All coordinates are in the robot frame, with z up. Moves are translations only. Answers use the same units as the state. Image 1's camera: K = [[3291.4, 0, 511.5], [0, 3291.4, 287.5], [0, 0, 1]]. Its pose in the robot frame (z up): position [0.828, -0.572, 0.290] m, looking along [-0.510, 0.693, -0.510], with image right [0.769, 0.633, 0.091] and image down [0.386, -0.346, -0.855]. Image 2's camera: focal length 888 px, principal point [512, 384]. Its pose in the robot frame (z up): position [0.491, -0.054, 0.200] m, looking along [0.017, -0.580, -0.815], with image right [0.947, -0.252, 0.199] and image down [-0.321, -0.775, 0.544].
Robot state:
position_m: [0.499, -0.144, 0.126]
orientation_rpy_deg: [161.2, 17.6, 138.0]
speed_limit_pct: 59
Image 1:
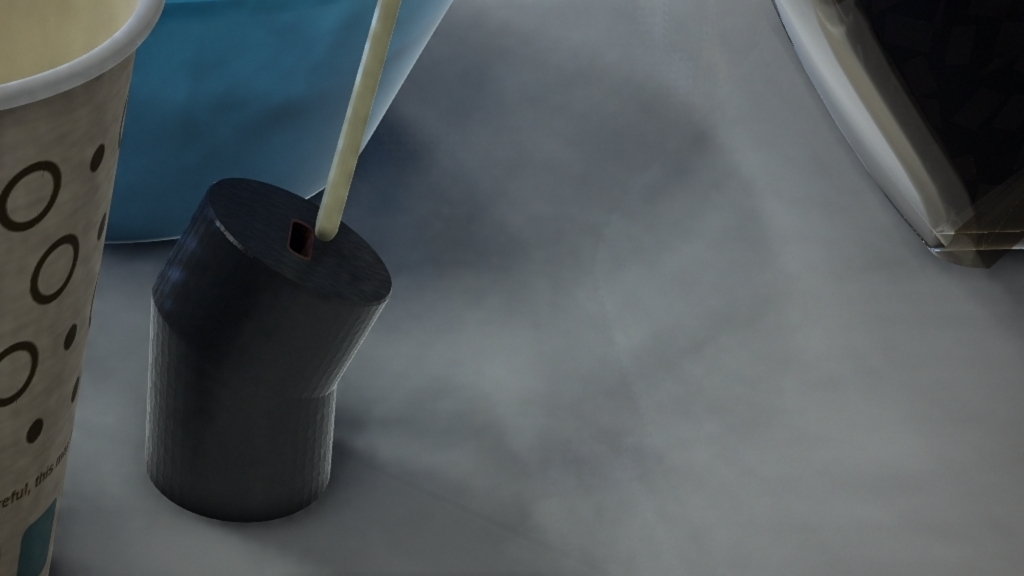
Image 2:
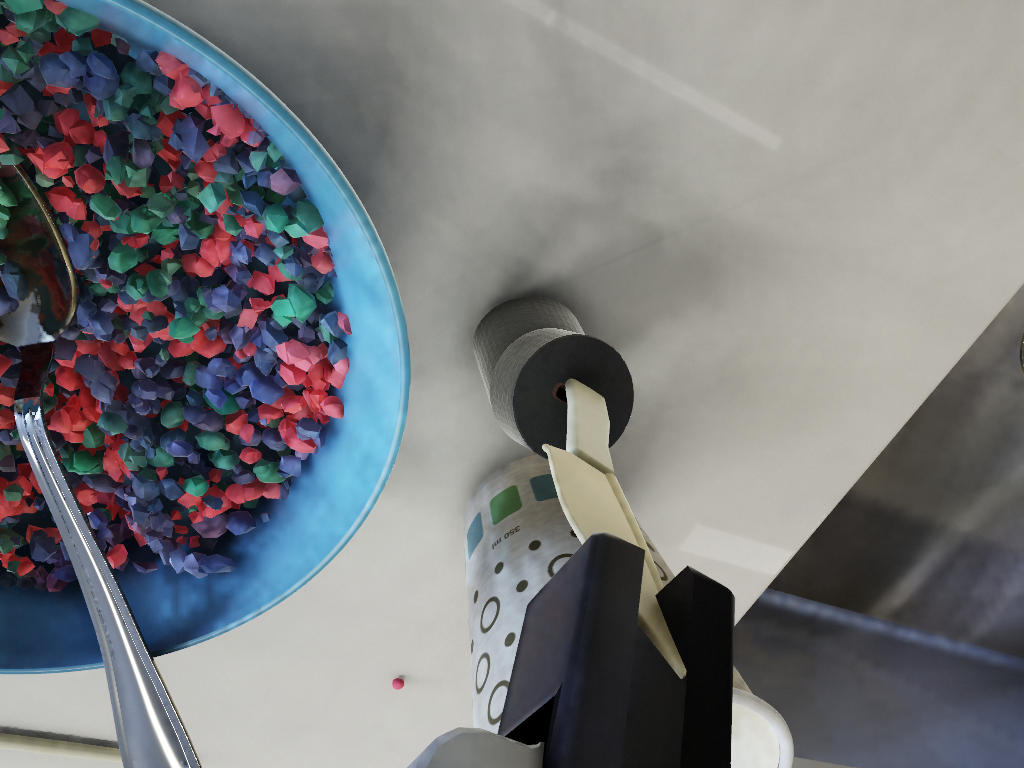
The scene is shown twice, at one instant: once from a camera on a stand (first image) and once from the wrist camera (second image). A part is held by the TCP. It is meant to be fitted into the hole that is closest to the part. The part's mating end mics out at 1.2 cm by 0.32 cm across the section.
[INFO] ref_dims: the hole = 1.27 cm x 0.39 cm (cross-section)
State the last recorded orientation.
[161.2, 17.6, 138.0]
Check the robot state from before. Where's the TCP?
[0.499, -0.144, 0.126]
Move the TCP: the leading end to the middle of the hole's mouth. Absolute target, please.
[0.496, -0.146, 0.126]
